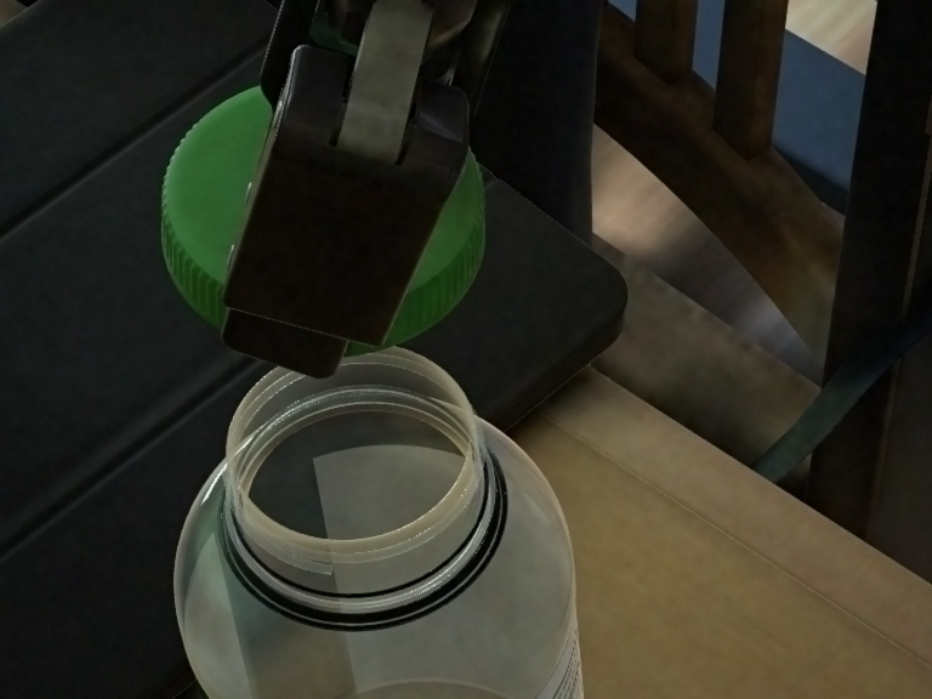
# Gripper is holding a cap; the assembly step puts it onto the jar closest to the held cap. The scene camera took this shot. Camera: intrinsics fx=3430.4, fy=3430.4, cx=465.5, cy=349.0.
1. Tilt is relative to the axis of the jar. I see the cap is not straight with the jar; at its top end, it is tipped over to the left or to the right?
It is tipped to the right.
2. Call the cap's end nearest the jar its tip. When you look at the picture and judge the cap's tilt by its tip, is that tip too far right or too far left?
The tip is too far left.
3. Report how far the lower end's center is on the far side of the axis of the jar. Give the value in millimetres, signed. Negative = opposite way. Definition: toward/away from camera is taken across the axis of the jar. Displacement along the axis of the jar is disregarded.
21.6
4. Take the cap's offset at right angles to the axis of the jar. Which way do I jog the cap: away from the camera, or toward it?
toward
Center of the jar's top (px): (350, 440)
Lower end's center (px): (323, 231)
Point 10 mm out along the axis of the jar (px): (345, 409)
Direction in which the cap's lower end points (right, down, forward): [-0.03, 0.62, 0.78]
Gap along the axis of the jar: 36.0 mm
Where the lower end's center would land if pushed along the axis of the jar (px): (343, 350)
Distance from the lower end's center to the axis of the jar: 21.6 mm
